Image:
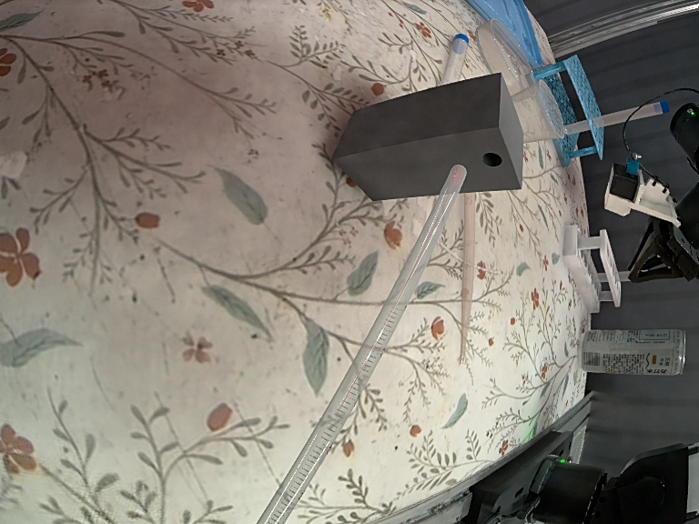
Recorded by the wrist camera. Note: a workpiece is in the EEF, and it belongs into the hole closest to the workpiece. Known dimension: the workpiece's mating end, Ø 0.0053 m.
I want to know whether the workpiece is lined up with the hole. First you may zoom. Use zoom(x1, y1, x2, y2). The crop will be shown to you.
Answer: zoom(380, 120, 540, 280)
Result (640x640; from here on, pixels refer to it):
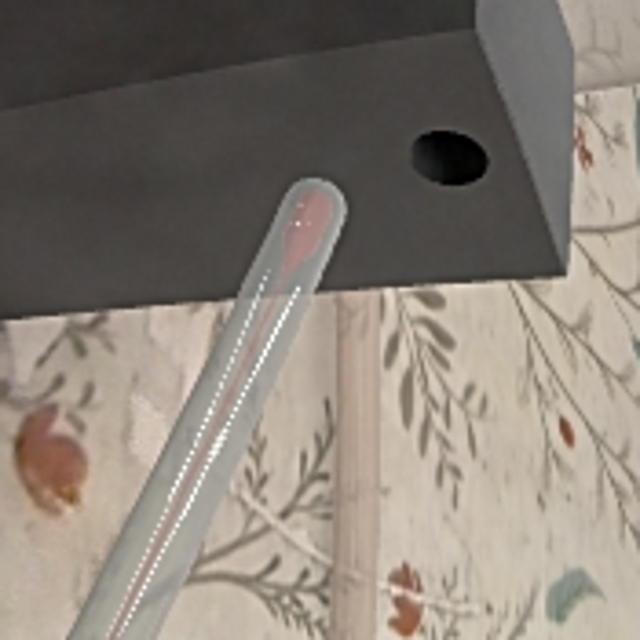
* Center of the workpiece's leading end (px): (322, 190)
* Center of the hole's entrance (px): (448, 159)
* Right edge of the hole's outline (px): (488, 166)
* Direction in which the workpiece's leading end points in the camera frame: [0.48, -0.78, 0.41]
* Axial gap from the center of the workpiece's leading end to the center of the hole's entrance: 3 mm
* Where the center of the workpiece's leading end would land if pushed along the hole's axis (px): (328, 161)
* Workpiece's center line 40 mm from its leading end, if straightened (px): (228, 629)
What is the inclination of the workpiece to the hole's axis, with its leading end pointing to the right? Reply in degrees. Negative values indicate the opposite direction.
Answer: 8
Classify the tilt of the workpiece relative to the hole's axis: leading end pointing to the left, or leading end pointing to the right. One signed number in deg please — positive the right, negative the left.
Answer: 8
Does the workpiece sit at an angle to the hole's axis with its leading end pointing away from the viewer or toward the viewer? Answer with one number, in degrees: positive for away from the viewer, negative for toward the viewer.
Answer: 10
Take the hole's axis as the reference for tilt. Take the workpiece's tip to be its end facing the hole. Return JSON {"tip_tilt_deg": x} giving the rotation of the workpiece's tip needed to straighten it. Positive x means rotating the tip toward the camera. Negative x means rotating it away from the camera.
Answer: {"tip_tilt_deg": 10}
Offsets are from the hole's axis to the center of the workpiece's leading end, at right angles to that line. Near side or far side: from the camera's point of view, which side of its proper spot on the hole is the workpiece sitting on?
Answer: Far side
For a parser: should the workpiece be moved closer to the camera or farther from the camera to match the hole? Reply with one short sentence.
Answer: It should be moved closer to the camera.
